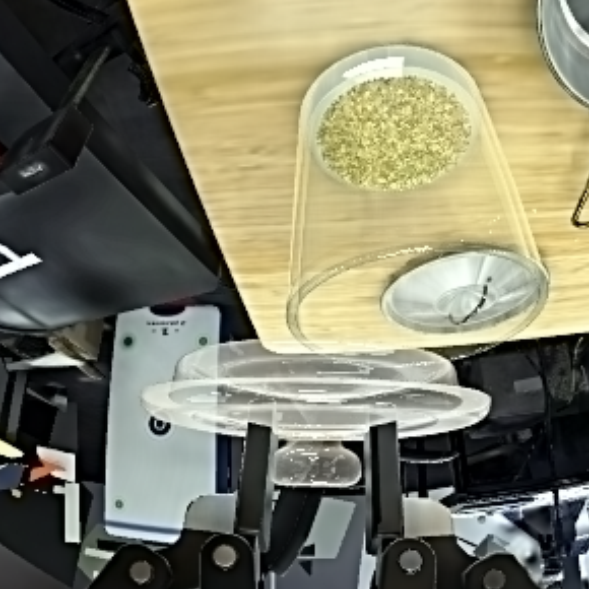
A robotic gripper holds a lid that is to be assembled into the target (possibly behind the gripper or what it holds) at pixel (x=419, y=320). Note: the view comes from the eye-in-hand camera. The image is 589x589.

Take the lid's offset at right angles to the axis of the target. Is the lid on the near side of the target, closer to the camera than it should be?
Yes
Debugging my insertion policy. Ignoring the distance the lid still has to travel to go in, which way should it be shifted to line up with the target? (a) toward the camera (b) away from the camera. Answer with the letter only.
b
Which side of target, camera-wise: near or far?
Near.
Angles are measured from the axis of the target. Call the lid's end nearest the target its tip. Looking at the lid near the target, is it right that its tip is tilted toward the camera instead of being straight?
Yes
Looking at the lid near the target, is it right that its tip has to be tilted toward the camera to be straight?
No
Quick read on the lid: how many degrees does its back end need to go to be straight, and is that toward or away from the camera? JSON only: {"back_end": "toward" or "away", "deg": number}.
{"back_end": "toward", "deg": 8}
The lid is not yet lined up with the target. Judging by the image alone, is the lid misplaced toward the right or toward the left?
Toward the left
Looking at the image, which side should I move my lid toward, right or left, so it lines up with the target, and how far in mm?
Right, 32 mm
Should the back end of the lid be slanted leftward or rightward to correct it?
It should be slanted rightward.
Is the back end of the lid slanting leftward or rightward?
It slants leftward.
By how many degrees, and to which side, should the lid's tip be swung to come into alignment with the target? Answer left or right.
2 degrees, left
